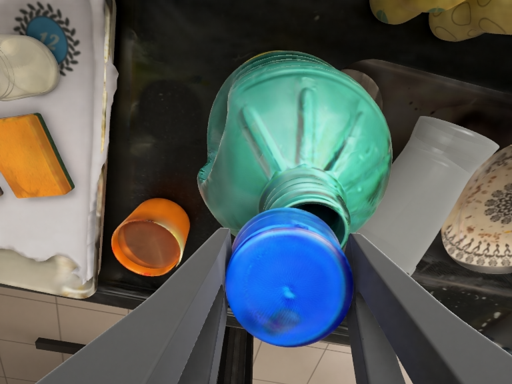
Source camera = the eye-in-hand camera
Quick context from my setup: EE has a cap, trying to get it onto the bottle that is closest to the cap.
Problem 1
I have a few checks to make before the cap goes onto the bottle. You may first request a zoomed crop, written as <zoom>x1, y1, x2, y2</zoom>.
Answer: <zoom>140, 100, 390, 350</zoom>
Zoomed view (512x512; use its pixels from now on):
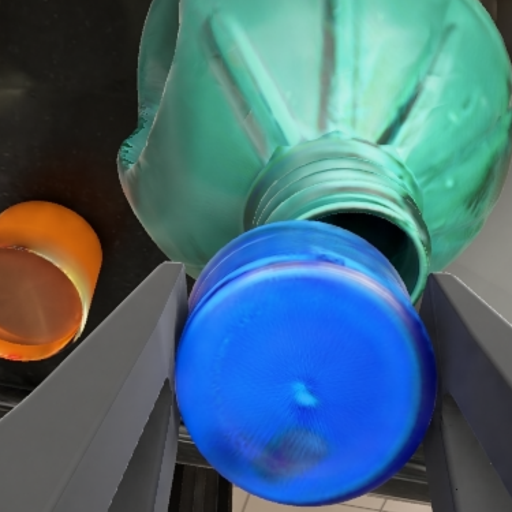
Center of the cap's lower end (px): (298, 329)
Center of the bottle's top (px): (347, 277)
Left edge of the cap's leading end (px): (188, 348)
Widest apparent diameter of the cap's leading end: 226 px
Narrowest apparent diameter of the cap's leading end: 216 px
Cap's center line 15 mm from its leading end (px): (302, 369)
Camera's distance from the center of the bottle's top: 9.9 cm
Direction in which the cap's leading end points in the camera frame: [0.06, -0.10, 0.99]
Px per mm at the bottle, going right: 6.1
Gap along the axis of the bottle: 9.1 mm
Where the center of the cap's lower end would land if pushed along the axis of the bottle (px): (293, 294)
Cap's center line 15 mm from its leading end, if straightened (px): (306, 405)
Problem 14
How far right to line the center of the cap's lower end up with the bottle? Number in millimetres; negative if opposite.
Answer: +9.2
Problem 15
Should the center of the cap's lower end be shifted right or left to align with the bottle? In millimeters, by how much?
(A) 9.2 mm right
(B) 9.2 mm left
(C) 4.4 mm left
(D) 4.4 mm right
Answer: A
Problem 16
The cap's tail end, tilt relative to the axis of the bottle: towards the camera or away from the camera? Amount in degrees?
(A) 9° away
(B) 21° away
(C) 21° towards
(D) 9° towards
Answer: C
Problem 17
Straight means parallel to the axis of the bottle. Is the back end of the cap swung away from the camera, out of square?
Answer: No
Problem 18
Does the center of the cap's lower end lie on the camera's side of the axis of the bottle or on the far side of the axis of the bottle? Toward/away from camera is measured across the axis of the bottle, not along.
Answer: Far side
